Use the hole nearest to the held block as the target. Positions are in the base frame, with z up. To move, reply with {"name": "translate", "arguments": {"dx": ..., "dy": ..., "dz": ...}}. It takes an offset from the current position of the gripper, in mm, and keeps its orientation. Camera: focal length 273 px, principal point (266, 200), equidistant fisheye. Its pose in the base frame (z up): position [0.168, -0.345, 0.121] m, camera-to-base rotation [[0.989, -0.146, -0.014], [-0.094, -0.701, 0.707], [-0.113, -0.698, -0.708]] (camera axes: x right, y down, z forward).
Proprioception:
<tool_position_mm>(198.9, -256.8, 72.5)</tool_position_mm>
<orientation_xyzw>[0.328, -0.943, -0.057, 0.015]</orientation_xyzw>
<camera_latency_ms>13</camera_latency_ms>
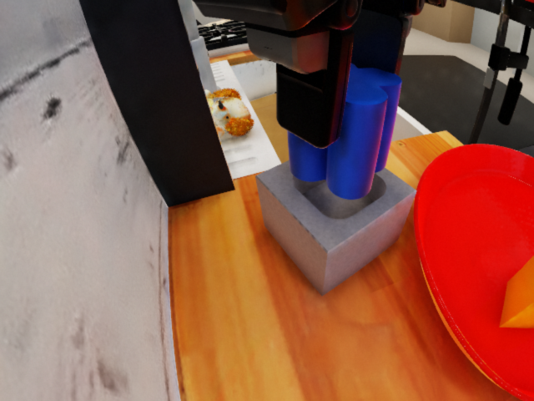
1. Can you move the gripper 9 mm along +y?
{"name": "translate", "arguments": {"dx": 0.0, "dy": 9.0, "dz": 0.0}}
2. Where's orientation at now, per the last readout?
[0.328, -0.943, -0.057, 0.015]
